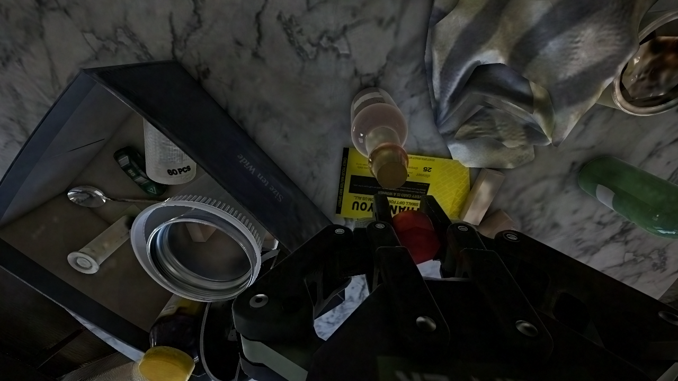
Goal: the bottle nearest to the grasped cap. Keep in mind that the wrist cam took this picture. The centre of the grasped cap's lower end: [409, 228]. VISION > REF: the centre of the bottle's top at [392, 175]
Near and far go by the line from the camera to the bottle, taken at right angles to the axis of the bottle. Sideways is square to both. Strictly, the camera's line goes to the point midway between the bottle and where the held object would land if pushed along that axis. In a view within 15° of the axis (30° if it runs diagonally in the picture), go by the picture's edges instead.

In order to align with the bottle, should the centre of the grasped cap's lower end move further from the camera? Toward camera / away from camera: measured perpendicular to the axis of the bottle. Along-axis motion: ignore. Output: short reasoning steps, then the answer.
Leading end at [409, 228], bottle at [392, 175]
Gap along the axis ≈ 29.1 mm
Pushed straight on, it lands at [400, 200]
Its miss has a component of 25.8 px further from the camera
Scale that way ≈ 1.43 px/mm
Offset = 25.8 / 1.43 = 18.0 mm
Final answer: No
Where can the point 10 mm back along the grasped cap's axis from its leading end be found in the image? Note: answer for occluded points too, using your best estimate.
[413, 240]
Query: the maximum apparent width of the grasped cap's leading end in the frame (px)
45
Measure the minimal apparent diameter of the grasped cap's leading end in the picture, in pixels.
36
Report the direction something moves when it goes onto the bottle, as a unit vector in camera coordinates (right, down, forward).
[0.04, -0.48, 0.87]
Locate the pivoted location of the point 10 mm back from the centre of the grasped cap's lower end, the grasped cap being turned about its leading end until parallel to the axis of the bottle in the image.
[413, 240]
